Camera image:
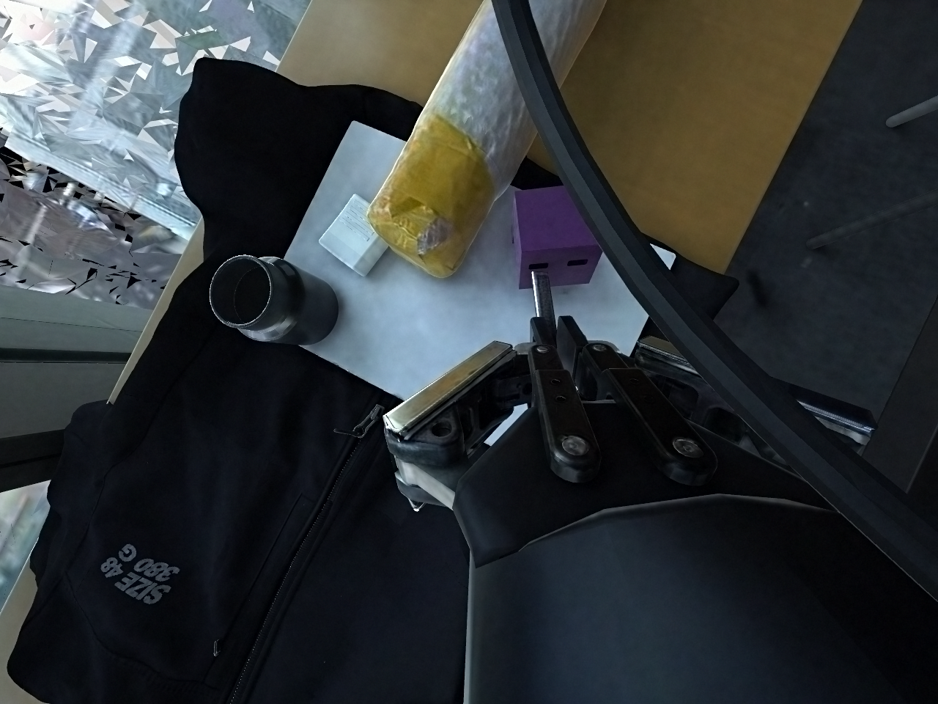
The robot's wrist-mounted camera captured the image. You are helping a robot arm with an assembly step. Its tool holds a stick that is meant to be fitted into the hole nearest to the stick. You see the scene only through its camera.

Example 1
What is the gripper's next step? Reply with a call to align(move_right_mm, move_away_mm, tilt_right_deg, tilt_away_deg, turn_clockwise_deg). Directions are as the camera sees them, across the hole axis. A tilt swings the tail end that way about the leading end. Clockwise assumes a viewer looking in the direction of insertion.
align(0.1, 0.1, 0, 1, -13)

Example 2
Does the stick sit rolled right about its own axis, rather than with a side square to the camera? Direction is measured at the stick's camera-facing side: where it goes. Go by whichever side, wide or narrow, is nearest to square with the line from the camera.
yes

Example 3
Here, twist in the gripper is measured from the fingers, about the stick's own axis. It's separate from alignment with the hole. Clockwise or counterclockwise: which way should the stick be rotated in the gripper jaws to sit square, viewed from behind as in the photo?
Counterclockwise

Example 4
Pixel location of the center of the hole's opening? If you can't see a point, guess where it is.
(538, 266)

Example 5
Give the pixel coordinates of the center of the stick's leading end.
(539, 272)

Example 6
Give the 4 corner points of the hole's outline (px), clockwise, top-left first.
(529, 264), (548, 262), (547, 267), (528, 269)

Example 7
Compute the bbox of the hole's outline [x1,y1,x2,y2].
[528, 262, 548, 269]

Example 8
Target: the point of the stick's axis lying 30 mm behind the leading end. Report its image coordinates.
(545, 314)

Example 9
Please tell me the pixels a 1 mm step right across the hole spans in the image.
1.6

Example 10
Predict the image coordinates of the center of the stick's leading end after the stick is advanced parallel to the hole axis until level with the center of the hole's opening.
(538, 266)

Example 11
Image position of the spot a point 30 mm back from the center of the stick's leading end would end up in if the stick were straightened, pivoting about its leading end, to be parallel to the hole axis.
(545, 315)
